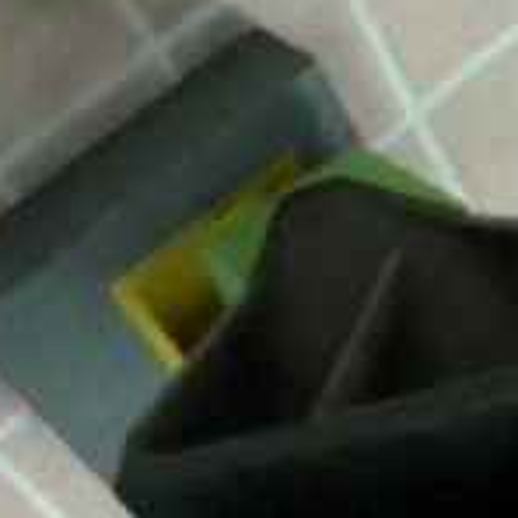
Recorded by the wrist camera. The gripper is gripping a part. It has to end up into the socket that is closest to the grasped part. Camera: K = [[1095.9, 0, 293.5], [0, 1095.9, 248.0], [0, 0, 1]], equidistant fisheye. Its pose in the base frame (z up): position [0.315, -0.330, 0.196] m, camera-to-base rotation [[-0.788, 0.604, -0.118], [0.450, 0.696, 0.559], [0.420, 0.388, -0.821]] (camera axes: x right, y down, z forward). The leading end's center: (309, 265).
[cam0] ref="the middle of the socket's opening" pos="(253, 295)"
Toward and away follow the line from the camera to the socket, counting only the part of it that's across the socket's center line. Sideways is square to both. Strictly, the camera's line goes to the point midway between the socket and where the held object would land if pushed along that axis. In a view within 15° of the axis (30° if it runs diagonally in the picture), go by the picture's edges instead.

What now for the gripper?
Turn the part 9° counterclockwise, as seen from its tail end. Shift the part 11.2 mm left and 1.2 mm away from the camera. Then guide it straight in.

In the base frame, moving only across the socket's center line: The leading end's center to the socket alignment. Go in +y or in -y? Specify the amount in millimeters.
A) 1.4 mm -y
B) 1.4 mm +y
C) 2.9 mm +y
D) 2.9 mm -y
C

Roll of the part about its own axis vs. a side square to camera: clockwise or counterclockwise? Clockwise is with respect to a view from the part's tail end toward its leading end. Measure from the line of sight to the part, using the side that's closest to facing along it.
Clockwise

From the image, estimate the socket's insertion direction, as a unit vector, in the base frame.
[0.00, 0.00, -1.00]

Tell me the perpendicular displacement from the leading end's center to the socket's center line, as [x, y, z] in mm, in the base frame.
[10.9, 2.9, 0.0]

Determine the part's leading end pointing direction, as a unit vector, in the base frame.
[0.01, 0.00, -1.00]

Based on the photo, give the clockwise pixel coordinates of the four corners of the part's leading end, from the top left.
(192, 239), (360, 142), (412, 288), (261, 381)

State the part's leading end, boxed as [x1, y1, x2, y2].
[192, 142, 412, 381]

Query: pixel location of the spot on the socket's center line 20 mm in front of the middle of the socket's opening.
(299, 343)

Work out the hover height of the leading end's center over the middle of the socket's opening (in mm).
7.5

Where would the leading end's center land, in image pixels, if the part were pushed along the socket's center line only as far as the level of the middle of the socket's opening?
(292, 249)

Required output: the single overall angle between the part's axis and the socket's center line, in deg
1
